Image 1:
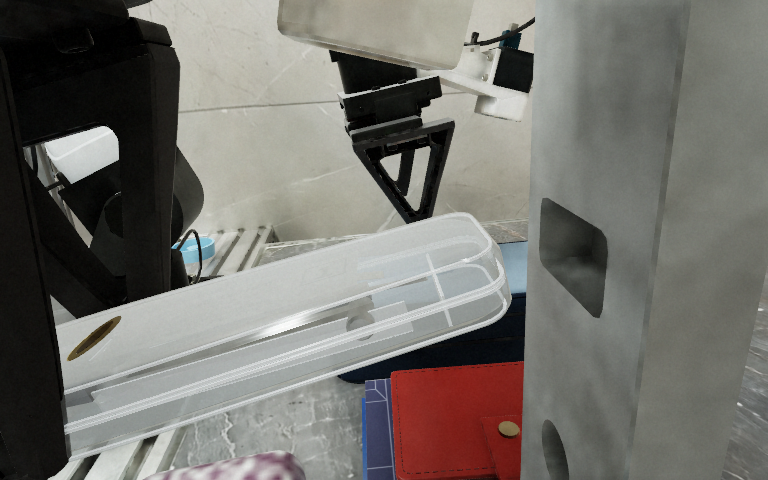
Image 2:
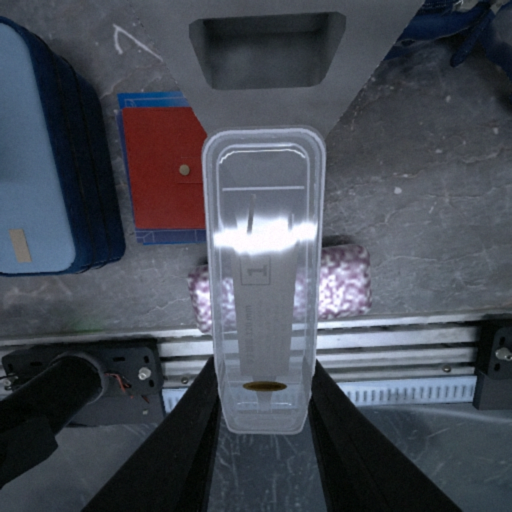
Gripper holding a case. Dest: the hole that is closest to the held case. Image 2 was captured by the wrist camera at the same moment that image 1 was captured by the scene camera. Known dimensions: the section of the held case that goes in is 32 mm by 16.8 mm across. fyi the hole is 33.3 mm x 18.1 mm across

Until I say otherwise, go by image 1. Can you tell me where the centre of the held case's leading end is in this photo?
(493, 254)
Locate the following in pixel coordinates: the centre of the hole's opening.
(567, 250)
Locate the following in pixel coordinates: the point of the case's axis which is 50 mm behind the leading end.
(280, 317)
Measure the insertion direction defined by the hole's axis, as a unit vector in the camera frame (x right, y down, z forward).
[1.00, -0.08, 0.01]
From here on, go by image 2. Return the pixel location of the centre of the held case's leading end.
(262, 132)
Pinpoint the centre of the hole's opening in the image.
(265, 59)
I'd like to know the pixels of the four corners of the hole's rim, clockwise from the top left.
(182, 19), (353, 10), (321, 86), (209, 90)
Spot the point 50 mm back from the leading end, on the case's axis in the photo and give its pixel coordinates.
(263, 292)
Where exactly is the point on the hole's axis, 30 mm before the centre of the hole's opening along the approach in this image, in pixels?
(265, 187)
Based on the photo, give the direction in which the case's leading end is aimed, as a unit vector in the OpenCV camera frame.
[-0.02, -0.92, -0.39]
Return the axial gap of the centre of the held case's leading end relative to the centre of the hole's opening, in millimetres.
16.2 mm
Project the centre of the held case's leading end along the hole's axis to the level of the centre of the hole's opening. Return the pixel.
(262, 59)
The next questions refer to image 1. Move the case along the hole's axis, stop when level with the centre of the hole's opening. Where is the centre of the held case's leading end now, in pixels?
(565, 249)
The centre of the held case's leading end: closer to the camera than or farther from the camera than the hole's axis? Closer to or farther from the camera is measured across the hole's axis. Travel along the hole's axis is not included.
farther
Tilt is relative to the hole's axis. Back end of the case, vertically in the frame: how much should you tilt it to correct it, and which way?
12°, up
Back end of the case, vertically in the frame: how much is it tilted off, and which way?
12°, down
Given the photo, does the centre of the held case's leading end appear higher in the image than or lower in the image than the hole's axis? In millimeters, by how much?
higher, 0.4 mm
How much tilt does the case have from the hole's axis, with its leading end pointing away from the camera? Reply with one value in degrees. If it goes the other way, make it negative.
-5
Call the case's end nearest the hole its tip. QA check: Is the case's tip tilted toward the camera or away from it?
The tip is tilted 5° toward the camera.
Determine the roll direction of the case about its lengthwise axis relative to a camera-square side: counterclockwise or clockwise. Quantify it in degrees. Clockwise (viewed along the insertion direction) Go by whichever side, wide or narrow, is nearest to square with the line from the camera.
clockwise, 25°
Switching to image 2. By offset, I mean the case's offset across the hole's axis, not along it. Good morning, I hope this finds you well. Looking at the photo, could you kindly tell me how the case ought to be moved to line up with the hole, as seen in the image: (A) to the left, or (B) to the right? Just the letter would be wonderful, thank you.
B
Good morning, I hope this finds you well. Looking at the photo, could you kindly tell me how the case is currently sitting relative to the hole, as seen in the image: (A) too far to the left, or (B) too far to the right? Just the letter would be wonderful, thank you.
A
